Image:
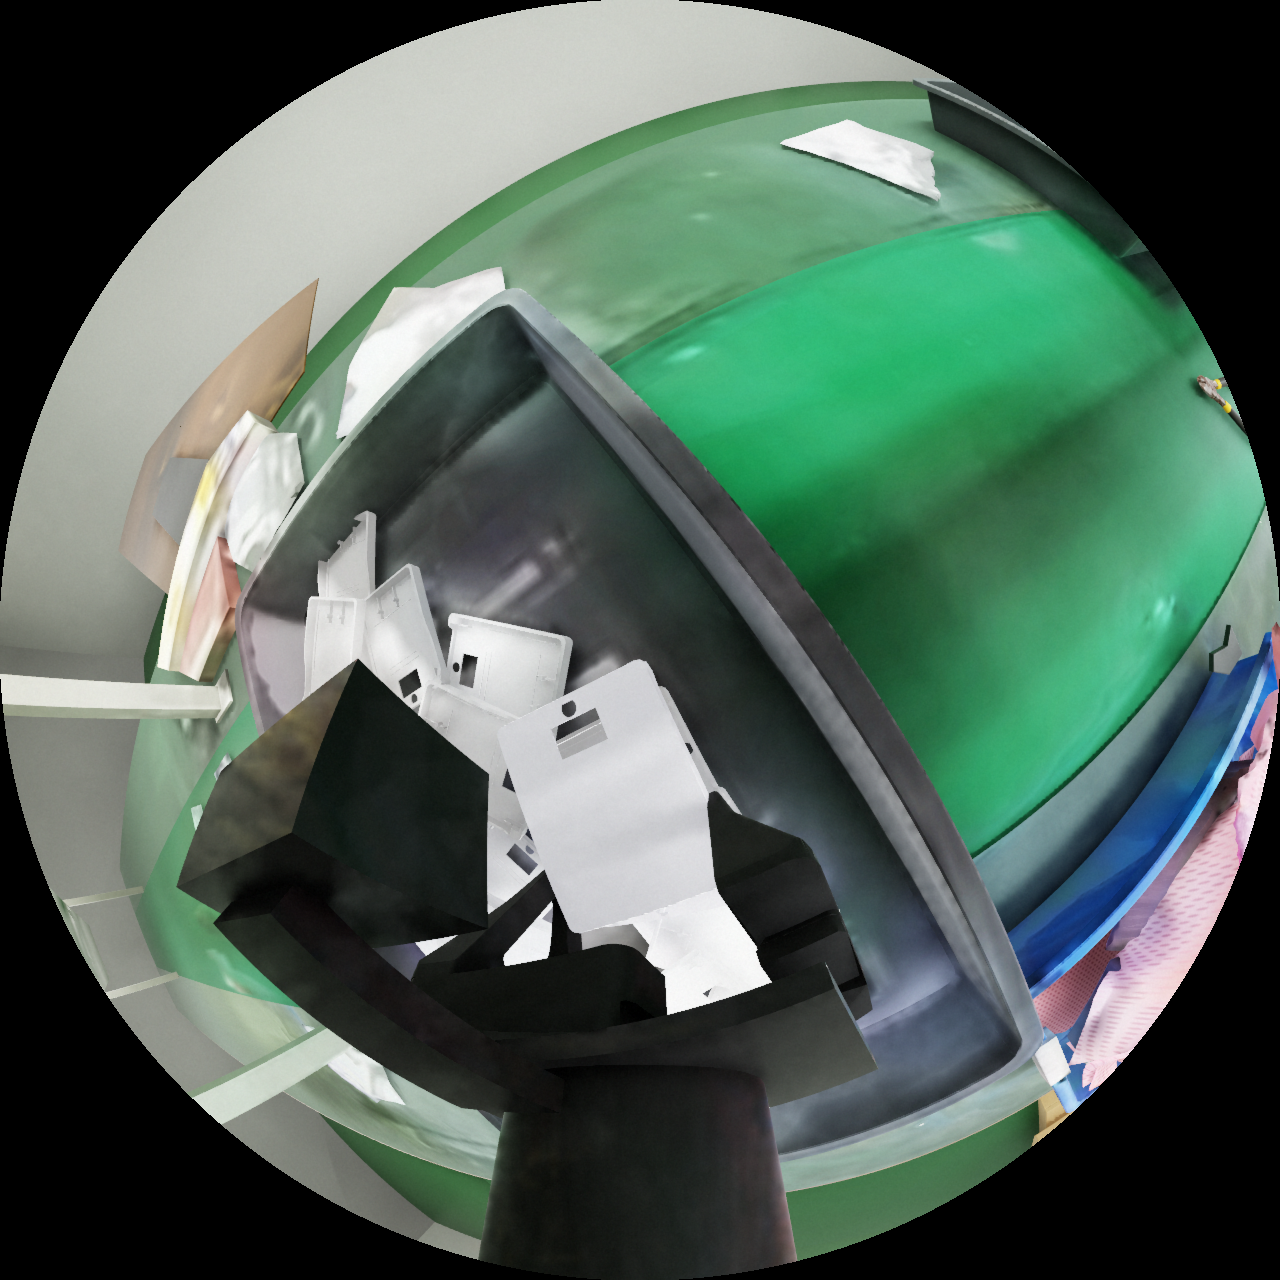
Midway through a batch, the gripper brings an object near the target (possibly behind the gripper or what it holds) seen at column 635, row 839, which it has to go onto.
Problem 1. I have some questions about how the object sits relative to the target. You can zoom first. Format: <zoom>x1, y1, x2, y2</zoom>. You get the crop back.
<zoom>380, 510, 980, 1110</zoom>
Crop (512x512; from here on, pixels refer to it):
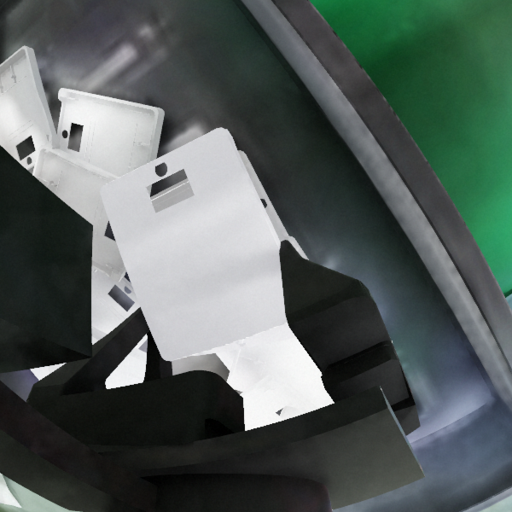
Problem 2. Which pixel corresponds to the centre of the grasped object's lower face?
(199, 248)
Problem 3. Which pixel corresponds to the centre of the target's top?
(217, 281)
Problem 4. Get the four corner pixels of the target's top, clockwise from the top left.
(137, 221), (250, 185), (303, 337), (189, 357)
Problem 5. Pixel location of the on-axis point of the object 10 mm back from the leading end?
(192, 249)
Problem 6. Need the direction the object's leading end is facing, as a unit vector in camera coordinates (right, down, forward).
[0.26, 0.28, 0.92]
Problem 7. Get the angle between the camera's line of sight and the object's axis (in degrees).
19°
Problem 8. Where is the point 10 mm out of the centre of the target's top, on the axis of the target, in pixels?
(212, 288)
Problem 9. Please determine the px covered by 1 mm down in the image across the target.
1.7
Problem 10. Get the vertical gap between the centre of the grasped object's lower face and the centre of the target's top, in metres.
0.0305 m
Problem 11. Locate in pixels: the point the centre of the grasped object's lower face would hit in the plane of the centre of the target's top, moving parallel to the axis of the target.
(219, 232)
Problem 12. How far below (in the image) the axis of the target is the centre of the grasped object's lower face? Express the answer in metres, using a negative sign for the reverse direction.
-0.0274
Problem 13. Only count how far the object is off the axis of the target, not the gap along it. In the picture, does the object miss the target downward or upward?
It misses upward in the picture.
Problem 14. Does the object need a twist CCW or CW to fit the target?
It needs a 7° twist CW.
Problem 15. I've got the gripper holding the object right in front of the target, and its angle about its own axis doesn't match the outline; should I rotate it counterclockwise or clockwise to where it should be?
Rotate it 7° clockwise.
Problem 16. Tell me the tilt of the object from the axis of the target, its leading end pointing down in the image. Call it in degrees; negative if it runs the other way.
12
